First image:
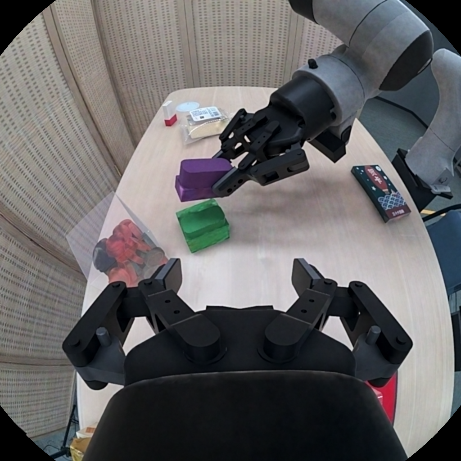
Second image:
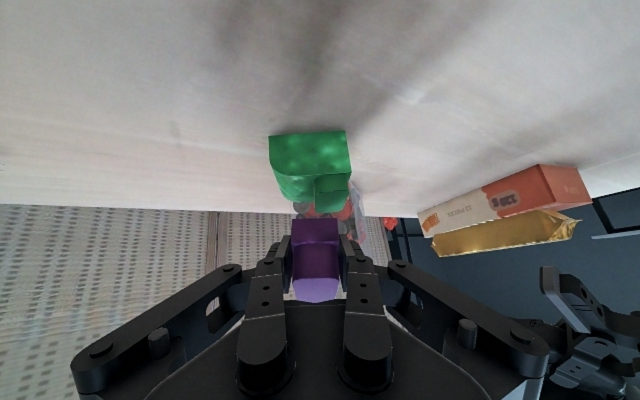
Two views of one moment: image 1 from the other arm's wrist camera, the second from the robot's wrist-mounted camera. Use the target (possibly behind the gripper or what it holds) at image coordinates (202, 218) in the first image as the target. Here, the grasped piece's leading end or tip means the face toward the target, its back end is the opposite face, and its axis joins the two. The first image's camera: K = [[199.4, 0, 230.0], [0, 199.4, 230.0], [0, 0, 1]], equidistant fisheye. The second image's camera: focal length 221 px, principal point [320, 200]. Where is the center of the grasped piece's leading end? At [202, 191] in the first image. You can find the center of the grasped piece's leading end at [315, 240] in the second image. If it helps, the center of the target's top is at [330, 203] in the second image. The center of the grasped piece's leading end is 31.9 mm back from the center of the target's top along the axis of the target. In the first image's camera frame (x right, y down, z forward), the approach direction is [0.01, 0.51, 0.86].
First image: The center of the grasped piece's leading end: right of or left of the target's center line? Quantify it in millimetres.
right, 6.3 mm

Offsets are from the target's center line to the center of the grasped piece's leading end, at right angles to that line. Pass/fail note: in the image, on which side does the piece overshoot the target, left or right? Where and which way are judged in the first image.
Right

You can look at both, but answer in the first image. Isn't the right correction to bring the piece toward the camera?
Yes

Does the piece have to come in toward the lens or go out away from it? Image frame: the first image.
in

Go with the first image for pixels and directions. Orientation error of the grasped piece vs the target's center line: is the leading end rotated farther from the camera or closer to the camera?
closer

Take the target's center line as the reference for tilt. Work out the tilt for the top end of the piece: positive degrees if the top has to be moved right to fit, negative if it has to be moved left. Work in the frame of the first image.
-17°
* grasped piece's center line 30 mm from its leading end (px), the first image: [206, 171]
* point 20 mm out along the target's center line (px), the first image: [200, 209]
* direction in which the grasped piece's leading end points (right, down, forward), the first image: [-0.25, 0.65, 0.72]
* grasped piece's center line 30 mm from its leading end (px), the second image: [315, 279]
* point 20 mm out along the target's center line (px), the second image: [333, 225]
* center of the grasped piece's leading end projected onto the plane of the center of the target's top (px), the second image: [311, 201]
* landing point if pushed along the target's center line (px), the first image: [204, 206]
